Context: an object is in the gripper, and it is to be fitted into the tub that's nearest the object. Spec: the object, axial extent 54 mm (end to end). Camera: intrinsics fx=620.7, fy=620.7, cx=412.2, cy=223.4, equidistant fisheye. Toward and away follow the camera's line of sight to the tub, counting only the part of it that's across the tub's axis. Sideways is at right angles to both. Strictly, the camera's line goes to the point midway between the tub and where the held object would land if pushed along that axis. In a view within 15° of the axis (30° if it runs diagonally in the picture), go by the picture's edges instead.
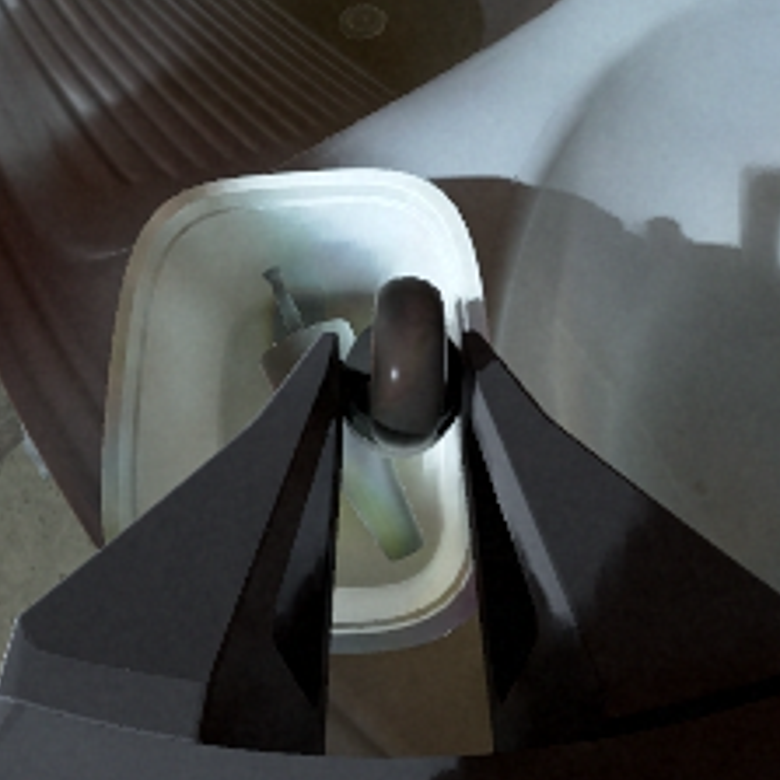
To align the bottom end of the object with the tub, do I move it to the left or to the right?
Left
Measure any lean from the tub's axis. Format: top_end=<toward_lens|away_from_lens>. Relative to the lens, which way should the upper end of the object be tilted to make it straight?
top_end=away_from_lens
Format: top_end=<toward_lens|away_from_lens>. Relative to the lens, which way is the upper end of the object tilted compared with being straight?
top_end=toward_lens
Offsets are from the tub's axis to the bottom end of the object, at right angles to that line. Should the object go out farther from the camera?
Yes
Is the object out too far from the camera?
No
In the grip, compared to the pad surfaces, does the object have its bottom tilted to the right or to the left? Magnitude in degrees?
Left, 2 degrees
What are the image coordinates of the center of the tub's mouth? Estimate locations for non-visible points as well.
(288, 390)
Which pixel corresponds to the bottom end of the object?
(398, 403)
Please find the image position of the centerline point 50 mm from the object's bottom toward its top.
(409, 347)
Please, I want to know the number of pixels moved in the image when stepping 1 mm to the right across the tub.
4.5
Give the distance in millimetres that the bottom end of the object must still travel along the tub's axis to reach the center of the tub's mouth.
4 mm
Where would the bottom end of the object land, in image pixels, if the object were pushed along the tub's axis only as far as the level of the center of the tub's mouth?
(398, 407)
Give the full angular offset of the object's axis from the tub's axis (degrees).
6 degrees
